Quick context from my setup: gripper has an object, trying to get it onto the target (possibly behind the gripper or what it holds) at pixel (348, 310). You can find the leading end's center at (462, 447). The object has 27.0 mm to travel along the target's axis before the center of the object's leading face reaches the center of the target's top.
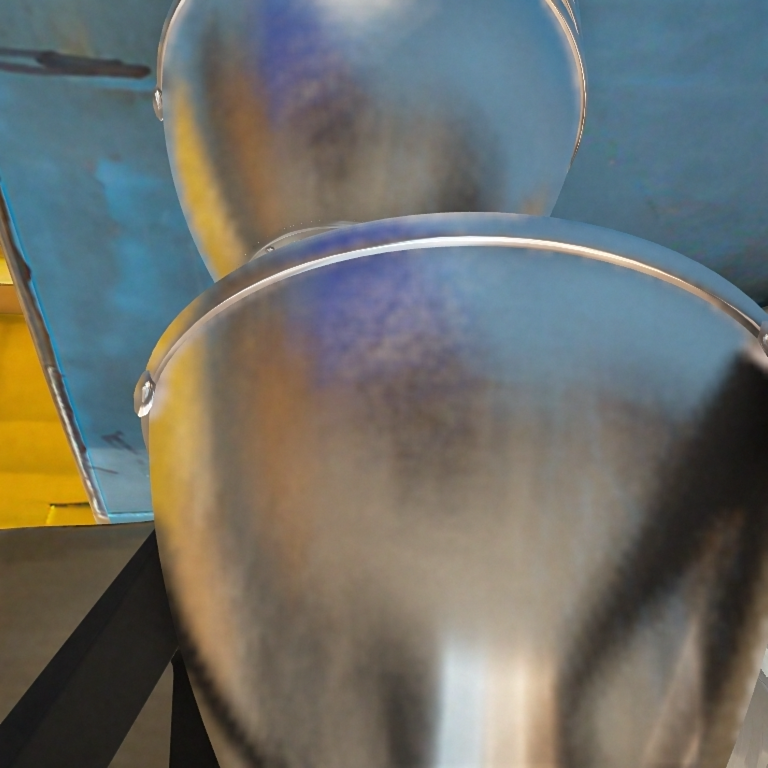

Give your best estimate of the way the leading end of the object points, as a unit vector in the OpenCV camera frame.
[0.05, -0.80, 0.60]

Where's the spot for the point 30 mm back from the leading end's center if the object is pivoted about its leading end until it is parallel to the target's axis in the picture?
(458, 717)

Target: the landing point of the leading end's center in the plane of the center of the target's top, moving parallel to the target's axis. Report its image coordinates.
(465, 274)

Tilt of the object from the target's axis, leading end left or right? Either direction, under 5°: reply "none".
none

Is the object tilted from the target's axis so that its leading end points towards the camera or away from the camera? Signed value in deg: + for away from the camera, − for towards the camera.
0

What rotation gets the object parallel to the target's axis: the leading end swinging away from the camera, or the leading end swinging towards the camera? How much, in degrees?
0°

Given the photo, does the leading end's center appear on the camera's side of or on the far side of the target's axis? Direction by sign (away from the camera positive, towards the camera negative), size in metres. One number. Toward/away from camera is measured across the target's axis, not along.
-0.009

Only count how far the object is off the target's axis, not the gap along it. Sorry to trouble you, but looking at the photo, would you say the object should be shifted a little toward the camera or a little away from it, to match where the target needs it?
away

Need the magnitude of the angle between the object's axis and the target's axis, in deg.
1°
